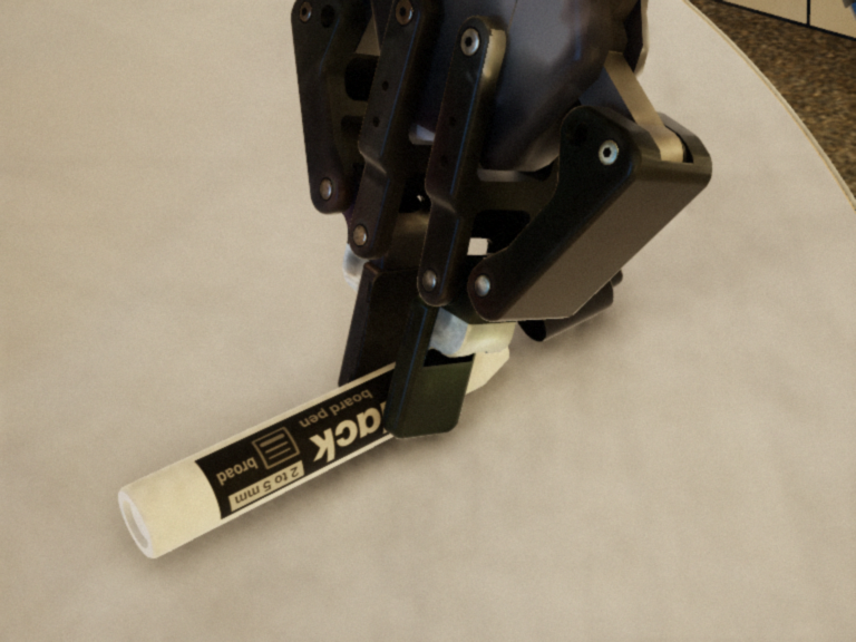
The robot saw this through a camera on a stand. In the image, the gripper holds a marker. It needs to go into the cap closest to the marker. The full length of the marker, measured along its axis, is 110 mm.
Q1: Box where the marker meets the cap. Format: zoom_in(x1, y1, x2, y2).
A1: zoom_in(460, 260, 580, 380)
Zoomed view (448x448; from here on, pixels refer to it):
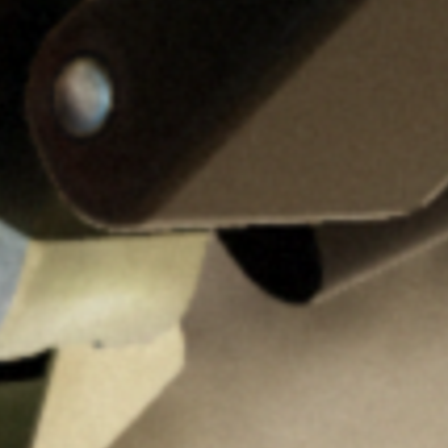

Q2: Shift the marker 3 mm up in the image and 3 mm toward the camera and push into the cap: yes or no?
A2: No. Swing the marker's tail end 5° down in the image and 5° away from the camera, pivoting on its leading end. Then make that move, and guide it straight in.

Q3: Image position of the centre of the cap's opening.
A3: [260, 215]

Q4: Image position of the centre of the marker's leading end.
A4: [149, 326]

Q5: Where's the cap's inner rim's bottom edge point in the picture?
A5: [313, 300]

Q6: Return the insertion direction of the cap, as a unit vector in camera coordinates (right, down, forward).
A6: [0.79, -0.47, 0.39]

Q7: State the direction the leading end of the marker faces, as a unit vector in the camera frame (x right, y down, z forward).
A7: [0.80, -0.37, 0.47]

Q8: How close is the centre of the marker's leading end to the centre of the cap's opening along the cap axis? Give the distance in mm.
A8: 11 mm

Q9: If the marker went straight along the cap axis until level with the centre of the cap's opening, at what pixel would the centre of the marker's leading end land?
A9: [263, 257]
